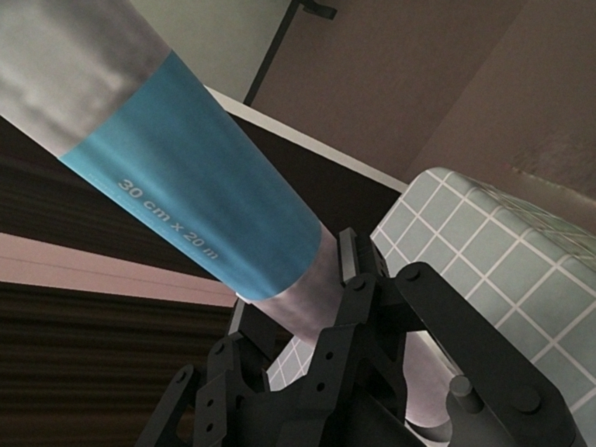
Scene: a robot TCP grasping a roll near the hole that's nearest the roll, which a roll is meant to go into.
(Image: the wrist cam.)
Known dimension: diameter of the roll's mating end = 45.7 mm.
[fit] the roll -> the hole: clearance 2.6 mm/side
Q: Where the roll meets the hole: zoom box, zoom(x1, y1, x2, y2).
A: zoom(280, 157, 570, 447)
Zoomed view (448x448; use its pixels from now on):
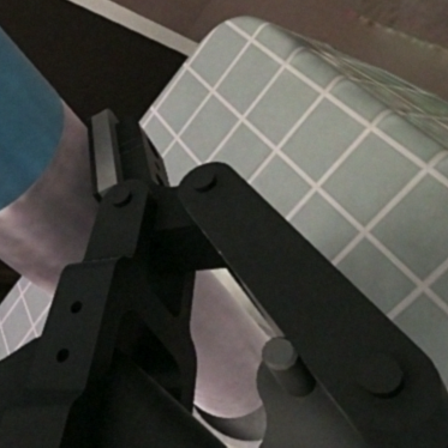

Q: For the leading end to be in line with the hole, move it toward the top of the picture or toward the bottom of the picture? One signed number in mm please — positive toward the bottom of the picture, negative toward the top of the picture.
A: 3.8

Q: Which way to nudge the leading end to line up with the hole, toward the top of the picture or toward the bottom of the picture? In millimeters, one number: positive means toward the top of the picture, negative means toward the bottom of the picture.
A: -3.8

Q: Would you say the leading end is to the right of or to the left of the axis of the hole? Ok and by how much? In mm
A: left, 4.5 mm

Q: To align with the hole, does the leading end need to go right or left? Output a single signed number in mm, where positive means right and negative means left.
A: 4.5

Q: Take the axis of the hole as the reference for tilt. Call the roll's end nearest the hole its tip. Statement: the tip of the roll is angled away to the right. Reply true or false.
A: true

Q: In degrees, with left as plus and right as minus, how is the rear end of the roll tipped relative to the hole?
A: +15°

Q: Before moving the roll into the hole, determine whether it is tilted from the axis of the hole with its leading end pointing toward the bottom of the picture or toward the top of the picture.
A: down

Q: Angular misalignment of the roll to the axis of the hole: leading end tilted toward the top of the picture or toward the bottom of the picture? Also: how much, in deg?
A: down, 7 degrees
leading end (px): [226, 364]
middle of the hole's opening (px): [239, 379]
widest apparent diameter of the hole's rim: 124 px
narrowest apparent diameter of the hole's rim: 106 px
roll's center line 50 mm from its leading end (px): [183, 324]
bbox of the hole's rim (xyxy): [185, 324, 298, 441]
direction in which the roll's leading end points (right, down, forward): [0.56, 0.60, 0.58]

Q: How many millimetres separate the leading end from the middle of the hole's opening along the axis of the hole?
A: Can't tell exactly from nearly end-on: about 0 to 31 mm. A side view would help.
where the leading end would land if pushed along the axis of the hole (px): [228, 371]
